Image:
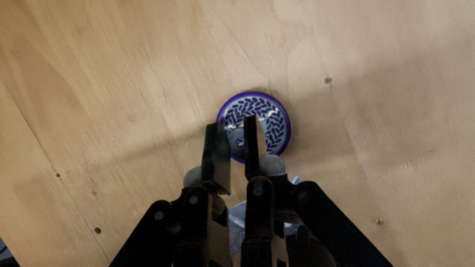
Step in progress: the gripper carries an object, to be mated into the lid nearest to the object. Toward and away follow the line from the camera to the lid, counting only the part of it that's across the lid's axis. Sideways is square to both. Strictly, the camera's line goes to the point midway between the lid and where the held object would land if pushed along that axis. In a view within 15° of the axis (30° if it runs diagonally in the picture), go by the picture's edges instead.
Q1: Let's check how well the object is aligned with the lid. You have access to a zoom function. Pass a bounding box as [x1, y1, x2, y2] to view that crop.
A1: [190, 40, 330, 180]
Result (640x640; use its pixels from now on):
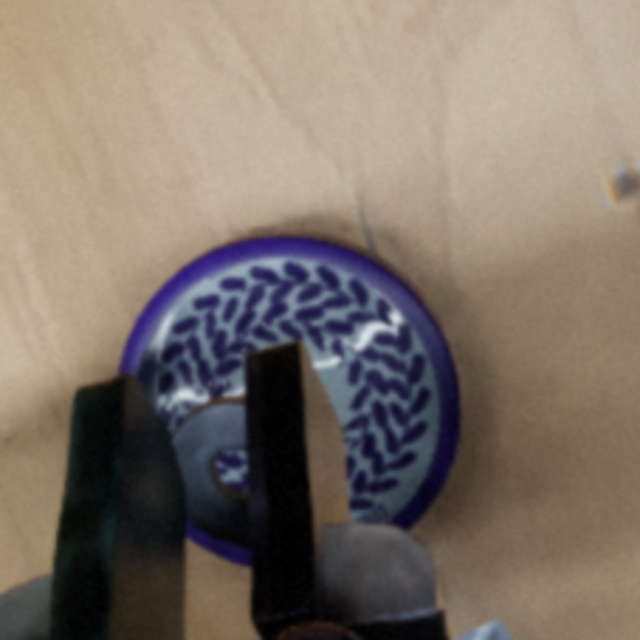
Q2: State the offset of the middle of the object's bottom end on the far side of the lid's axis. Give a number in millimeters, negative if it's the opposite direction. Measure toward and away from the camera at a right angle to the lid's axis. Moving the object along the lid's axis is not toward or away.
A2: -9
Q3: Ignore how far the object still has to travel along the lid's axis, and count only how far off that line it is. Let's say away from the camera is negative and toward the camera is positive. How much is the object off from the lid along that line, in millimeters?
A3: +9 mm
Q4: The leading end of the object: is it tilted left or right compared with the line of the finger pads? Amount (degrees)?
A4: Can't tell exactly from this view: probably between 27° left and 4° right. A closer look or another angle would help.
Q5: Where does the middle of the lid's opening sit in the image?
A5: [283, 412]
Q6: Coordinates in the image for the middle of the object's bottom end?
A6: [241, 466]
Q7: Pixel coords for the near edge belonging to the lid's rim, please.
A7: [356, 276]
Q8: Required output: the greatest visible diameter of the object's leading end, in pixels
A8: 151 px
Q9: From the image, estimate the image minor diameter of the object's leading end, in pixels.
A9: 137 px
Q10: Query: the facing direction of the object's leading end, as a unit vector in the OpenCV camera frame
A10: [0.20, -0.33, 0.92]
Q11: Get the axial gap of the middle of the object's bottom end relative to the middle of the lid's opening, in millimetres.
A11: 61 mm
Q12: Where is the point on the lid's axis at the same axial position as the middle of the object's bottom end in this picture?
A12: [224, 527]
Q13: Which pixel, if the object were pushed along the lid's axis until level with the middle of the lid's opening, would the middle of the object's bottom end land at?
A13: [297, 366]
